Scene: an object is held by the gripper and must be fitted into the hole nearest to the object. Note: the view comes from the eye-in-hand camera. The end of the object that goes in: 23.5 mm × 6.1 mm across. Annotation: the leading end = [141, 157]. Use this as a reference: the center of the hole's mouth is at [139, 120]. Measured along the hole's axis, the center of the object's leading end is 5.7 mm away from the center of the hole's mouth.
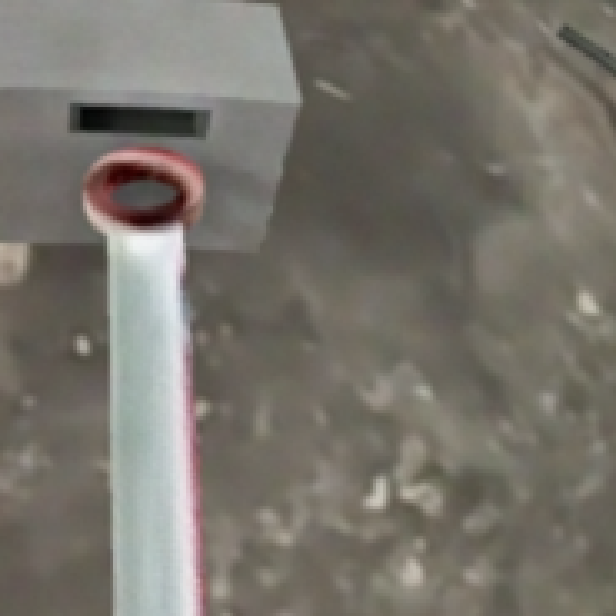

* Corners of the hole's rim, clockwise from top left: [80, 105], [200, 111], [196, 136], [78, 130]
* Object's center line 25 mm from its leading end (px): [146, 239]
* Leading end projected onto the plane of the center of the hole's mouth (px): [140, 141]
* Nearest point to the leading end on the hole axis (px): [140, 136]
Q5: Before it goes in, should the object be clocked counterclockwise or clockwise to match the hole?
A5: clockwise
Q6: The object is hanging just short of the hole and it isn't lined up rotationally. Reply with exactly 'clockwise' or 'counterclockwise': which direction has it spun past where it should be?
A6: counterclockwise
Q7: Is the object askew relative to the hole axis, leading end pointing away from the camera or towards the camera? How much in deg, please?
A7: 0°
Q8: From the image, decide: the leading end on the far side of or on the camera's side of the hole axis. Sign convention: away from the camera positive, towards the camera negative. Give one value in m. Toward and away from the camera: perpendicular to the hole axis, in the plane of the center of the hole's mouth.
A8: 0.0058
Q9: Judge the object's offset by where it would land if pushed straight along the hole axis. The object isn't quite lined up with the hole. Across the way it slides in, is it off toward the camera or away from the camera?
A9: away
